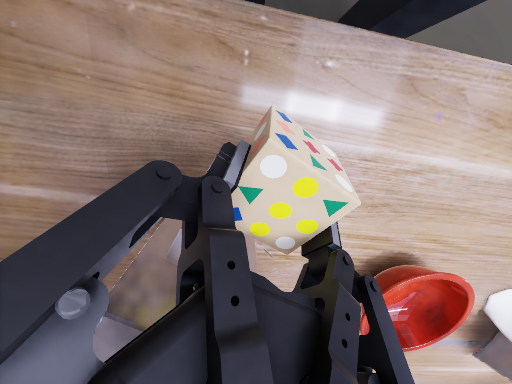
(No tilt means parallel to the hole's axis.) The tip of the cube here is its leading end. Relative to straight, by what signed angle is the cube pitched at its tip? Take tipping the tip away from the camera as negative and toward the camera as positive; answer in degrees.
-18°
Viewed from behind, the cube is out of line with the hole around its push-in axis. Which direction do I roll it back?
Clockwise
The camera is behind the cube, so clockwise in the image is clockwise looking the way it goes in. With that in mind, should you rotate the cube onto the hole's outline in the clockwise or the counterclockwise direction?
Rotate it in the clockwise direction.
